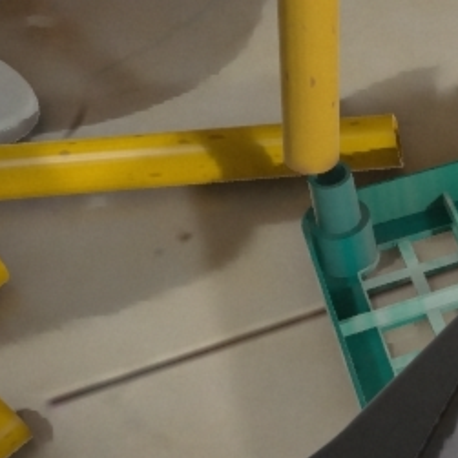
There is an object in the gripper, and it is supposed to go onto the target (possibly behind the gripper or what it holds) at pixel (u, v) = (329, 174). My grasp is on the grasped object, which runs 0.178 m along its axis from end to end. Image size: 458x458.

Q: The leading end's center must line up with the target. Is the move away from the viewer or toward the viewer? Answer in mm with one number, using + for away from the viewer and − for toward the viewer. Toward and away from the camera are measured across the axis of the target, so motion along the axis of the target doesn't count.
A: -6

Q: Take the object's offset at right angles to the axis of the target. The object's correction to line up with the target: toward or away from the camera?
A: Toward

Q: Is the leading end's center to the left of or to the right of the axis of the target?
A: Left

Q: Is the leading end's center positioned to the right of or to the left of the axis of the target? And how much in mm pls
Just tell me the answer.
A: 5 mm left

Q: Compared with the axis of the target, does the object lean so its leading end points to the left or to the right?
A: Left
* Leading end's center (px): (311, 156)
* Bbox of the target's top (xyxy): [307, 160, 351, 189]
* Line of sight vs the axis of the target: 49.2°
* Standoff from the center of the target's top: 5 mm
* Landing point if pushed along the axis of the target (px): (313, 166)
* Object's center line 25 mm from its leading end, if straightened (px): (299, 102)
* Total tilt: 8.5°
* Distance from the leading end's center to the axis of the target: 8 mm
